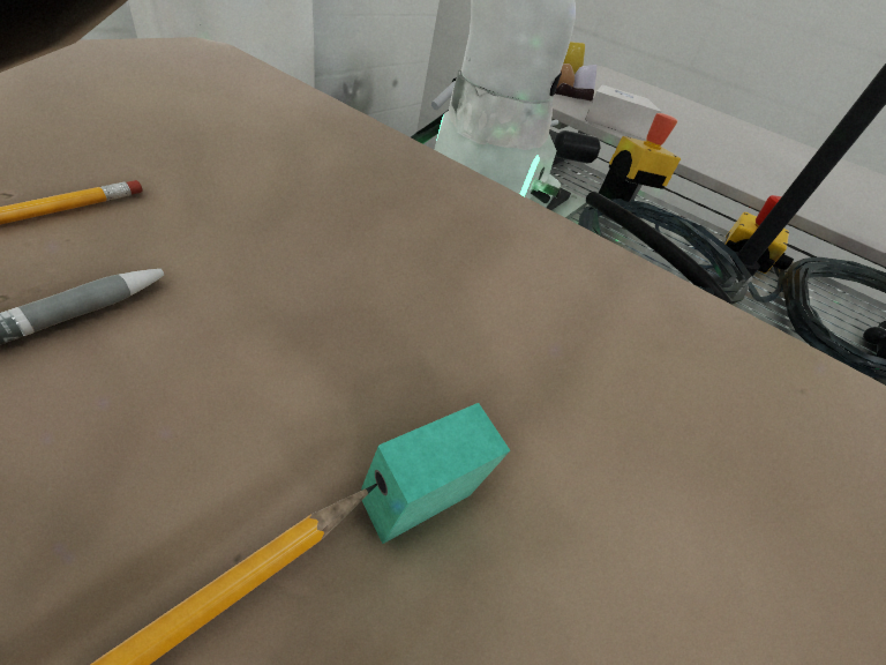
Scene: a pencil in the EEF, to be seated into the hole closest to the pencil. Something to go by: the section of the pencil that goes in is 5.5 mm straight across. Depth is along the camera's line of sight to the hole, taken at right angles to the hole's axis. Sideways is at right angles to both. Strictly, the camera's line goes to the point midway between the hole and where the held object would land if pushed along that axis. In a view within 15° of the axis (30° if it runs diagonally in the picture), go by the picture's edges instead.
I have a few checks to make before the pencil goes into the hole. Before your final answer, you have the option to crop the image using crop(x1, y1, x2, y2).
crop(270, 450, 400, 580)
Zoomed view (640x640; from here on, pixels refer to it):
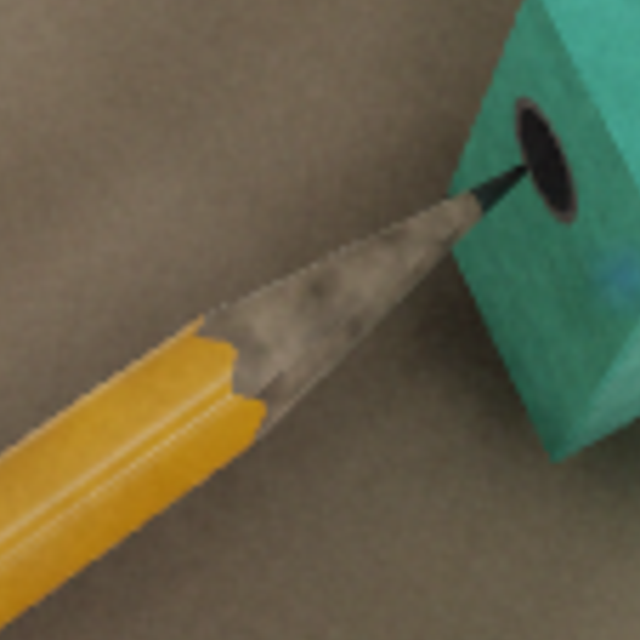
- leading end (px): [527, 166]
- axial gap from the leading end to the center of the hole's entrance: 0.001 m
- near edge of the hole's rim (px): [560, 152]
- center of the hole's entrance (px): [544, 160]
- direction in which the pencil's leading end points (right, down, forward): [0.73, -0.38, 0.56]
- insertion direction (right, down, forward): [0.82, -0.25, 0.52]
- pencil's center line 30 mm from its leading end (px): [54, 501]
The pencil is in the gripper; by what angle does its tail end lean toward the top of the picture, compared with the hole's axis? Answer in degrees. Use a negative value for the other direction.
-9
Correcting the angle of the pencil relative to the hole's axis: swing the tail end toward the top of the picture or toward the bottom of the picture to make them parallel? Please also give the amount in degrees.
up, 9 deg
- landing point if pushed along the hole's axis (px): [534, 162]
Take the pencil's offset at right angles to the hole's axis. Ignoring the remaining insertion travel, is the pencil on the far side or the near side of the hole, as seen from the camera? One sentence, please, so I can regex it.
It is on the far side.
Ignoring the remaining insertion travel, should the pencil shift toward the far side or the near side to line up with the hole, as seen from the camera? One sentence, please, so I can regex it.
It should shift toward the near side.
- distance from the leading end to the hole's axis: 0.002 m
